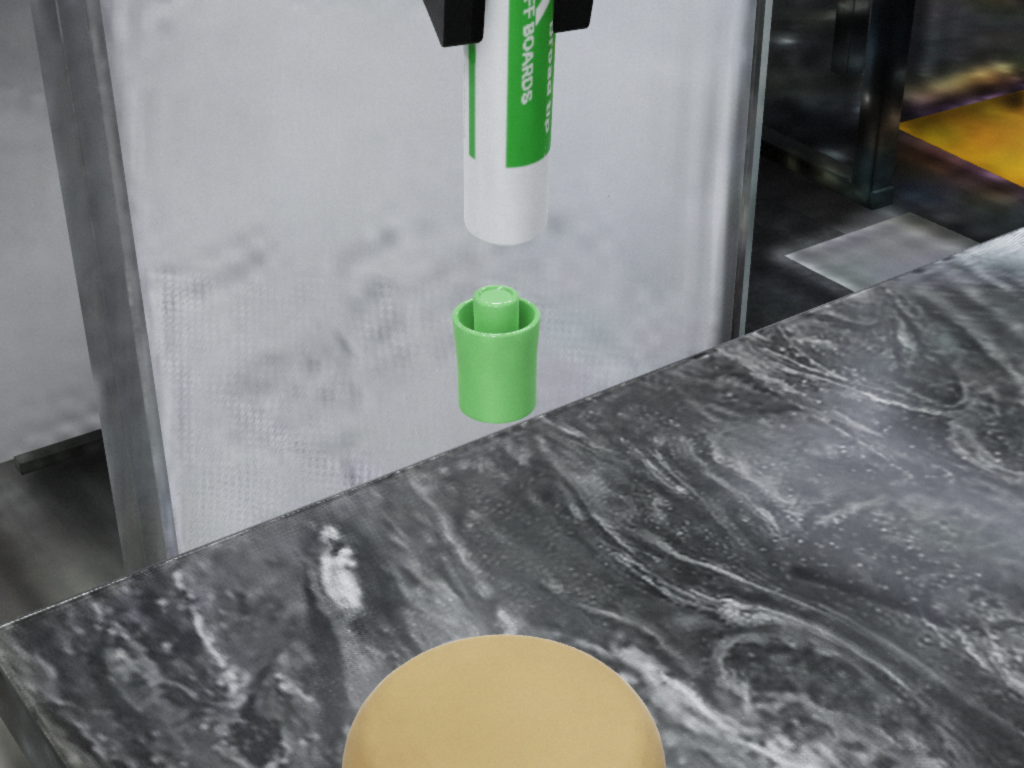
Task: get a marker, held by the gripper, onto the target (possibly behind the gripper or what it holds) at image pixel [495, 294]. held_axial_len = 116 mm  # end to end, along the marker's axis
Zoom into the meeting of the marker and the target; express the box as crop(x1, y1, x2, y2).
crop(340, 0, 700, 360)
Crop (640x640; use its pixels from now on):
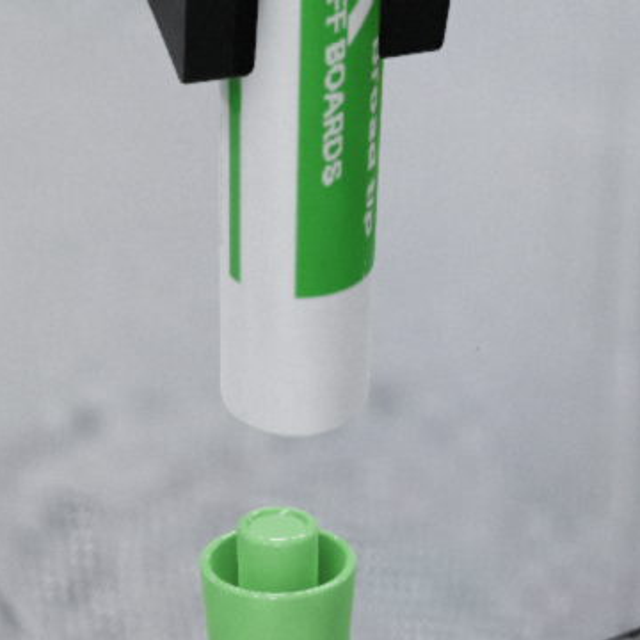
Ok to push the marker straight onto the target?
Not yet. Swing the marker's tail end 11° away from the viewer, pivoting on its bottom. Shift the marker 2 mm to the left. Then guide it straight on.
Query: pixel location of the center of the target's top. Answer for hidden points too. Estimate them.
(277, 523)
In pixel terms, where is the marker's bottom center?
(294, 395)
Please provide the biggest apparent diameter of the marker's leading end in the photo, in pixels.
147 px
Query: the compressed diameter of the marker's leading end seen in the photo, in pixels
87 px
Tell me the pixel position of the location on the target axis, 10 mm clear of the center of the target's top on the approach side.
(276, 446)
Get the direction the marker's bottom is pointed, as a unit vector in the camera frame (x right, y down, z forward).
[-0.02, 0.75, 0.67]
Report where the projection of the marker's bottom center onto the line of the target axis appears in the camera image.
(275, 393)
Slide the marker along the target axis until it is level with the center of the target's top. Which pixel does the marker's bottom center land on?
(295, 526)
